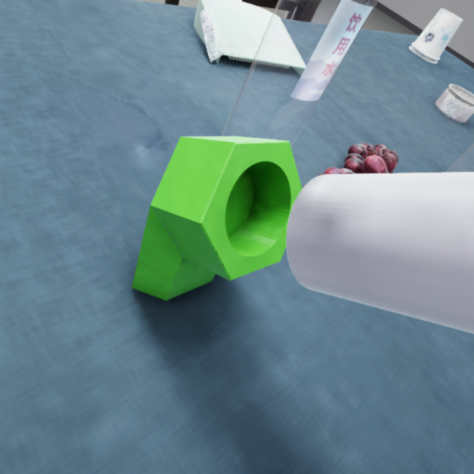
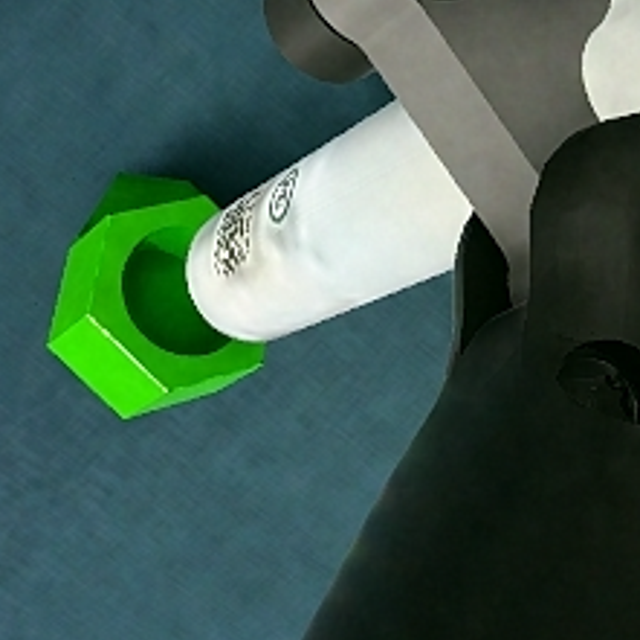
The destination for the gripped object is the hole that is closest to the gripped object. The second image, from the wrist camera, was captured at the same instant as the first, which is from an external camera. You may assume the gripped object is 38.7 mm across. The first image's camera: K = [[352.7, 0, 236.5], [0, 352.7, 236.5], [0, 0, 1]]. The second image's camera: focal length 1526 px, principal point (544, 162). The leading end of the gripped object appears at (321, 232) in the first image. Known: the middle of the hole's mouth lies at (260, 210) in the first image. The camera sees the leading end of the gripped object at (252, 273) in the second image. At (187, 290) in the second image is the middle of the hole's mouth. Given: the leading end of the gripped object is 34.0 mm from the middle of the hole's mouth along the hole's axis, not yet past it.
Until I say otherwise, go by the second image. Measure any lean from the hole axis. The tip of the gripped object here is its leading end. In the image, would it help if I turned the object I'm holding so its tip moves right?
No
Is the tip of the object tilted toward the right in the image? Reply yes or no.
yes
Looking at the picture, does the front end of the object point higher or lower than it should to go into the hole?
higher
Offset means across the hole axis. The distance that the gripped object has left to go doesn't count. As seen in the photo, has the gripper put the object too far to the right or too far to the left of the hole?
It has put it too far to the right.
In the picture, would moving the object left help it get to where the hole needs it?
Yes
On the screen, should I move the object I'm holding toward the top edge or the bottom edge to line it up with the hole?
top
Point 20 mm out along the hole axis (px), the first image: (300, 220)
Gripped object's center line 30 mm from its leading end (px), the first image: (414, 244)
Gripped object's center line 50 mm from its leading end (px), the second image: (322, 237)
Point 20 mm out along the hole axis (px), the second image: (215, 270)
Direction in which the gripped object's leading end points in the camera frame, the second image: [-0.51, 0.24, 0.83]
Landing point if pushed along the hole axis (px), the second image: (203, 307)
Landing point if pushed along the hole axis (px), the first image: (249, 212)
